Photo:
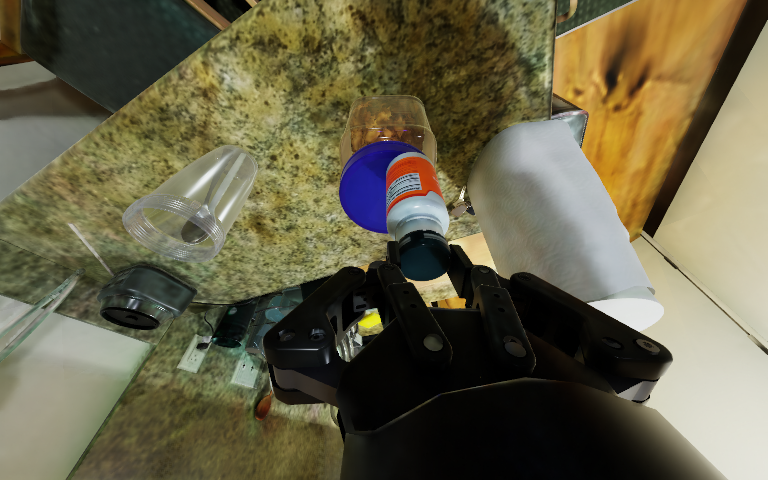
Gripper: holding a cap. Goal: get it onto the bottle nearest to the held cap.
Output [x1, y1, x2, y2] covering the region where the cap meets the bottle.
[390, 200, 490, 300]
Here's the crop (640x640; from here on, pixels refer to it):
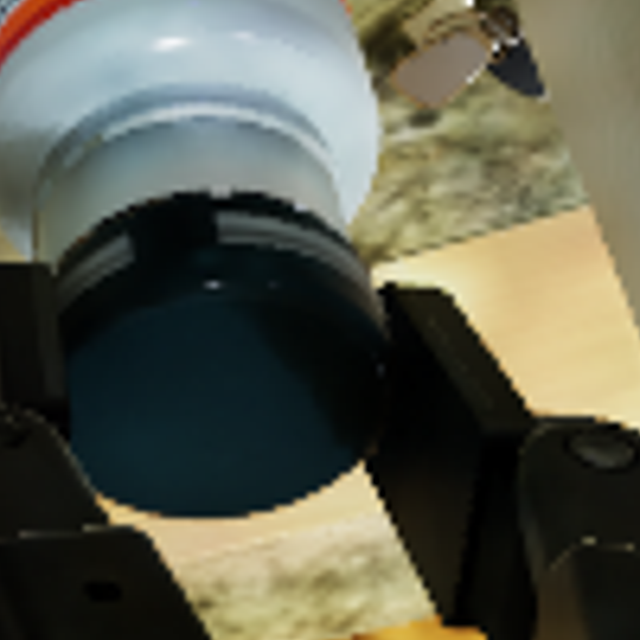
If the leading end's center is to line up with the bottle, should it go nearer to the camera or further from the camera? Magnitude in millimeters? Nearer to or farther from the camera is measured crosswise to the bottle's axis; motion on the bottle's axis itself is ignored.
Nearer, 0.6 mm
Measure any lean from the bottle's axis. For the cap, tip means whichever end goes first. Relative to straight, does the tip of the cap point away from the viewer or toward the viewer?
away
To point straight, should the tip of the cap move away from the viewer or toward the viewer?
toward
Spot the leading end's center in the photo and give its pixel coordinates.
[204, 323]
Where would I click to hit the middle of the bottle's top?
[199, 303]
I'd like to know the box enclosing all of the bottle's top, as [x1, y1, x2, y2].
[41, 188, 360, 402]
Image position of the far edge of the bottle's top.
[214, 400]
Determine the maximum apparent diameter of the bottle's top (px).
320 px
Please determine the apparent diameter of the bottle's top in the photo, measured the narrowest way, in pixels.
209 px
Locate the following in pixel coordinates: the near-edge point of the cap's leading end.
[185, 195]
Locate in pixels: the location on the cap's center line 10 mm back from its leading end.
[213, 387]
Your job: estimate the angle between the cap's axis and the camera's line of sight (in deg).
45°
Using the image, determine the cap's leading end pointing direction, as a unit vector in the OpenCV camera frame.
[0.01, -0.66, 0.75]
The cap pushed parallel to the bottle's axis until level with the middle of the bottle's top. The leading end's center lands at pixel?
[201, 306]
